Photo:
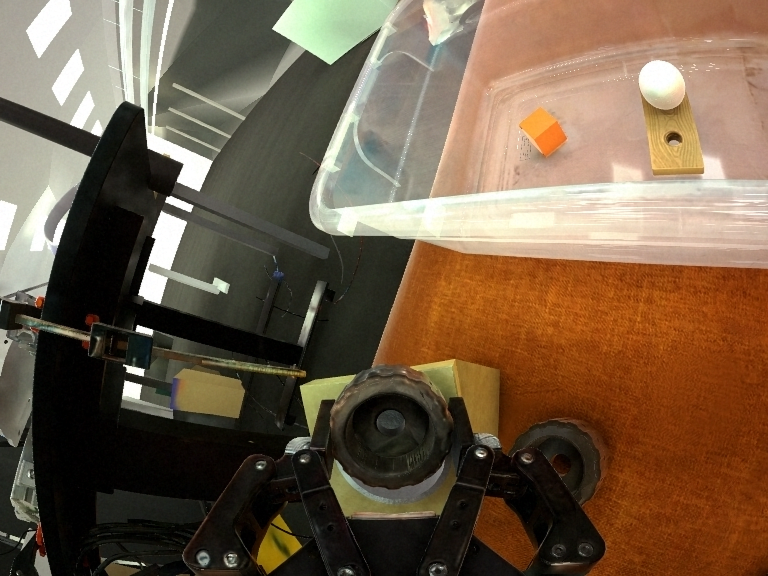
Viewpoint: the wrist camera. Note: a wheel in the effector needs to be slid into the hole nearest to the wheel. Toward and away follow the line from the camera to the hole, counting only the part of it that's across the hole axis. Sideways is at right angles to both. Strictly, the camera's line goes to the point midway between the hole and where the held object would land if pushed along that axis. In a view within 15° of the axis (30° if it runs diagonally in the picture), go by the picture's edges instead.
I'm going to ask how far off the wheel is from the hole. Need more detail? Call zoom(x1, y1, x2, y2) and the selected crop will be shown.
zoom(260, 240, 560, 540)
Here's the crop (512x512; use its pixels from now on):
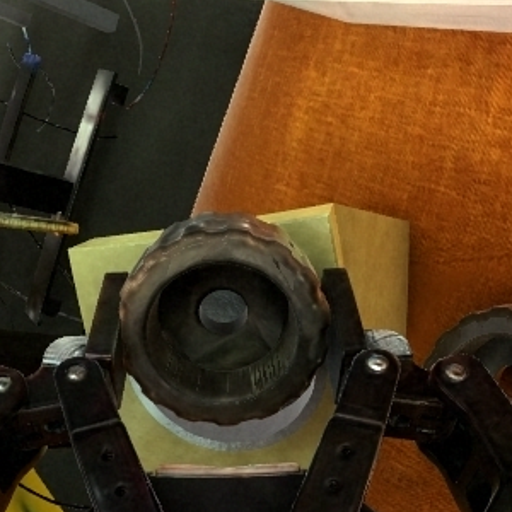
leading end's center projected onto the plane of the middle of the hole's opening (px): (230, 293)
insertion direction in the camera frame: [0.26, 0.06, 0.96]
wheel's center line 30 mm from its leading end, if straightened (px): (197, 333)
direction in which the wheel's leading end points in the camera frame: [0.04, 0.06, 1.00]
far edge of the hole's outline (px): (176, 425)
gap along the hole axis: 8.7 mm
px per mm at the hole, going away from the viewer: 2.5

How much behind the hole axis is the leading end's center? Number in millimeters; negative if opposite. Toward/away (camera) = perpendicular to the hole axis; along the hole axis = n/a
-24.1

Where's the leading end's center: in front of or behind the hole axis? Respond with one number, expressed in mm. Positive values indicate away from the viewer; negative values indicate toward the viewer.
-24.1
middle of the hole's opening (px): (222, 365)
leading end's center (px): (223, 301)
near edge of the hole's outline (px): (272, 294)
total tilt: 13°
